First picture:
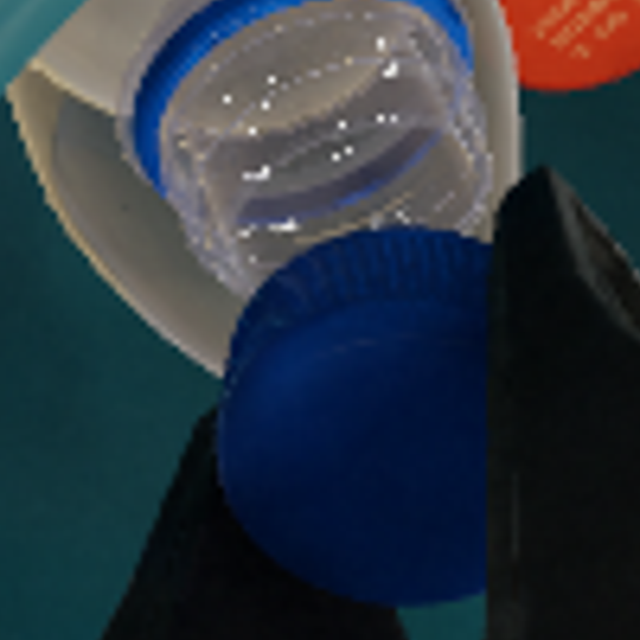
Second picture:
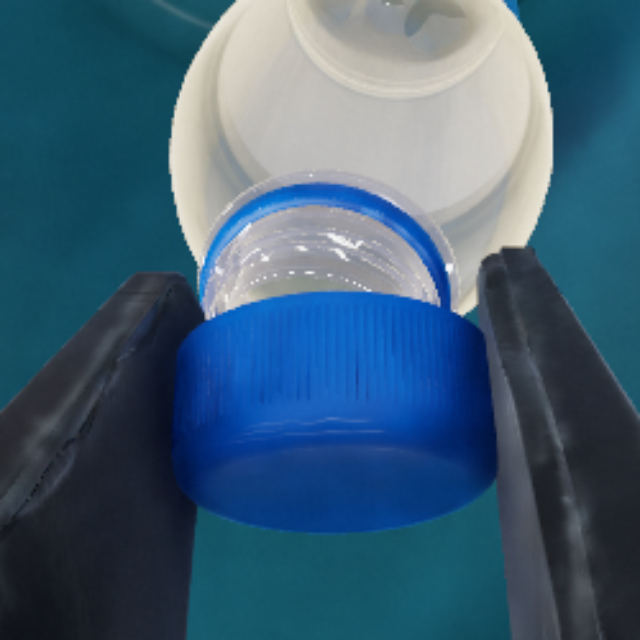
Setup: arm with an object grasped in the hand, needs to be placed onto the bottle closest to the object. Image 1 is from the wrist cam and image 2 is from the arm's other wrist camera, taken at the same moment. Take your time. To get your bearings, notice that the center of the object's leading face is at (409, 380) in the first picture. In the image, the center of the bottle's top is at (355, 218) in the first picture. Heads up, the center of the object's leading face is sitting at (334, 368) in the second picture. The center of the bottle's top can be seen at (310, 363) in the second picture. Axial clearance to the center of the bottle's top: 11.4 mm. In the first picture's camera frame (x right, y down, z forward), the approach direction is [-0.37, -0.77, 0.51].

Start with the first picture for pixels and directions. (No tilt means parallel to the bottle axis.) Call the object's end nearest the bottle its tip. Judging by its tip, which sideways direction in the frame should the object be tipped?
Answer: Left
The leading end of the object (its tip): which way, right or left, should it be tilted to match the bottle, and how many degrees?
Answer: Left, 16°
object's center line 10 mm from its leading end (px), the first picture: (403, 453)
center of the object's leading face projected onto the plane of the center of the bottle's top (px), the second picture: (346, 307)
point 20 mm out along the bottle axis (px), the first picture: (439, 408)
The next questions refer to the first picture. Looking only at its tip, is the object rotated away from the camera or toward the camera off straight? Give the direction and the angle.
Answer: Away from the camera, 26°
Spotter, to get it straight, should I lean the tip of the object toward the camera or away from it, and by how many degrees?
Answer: Toward the camera, 26°
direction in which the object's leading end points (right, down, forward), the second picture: [-0.02, -0.77, 0.64]
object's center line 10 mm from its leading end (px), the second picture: (336, 464)
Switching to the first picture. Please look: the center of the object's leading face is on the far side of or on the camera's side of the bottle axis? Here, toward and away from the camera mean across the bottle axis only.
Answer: far side
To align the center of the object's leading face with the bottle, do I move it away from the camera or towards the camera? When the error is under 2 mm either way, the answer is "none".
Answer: towards
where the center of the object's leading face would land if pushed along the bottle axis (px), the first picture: (364, 277)
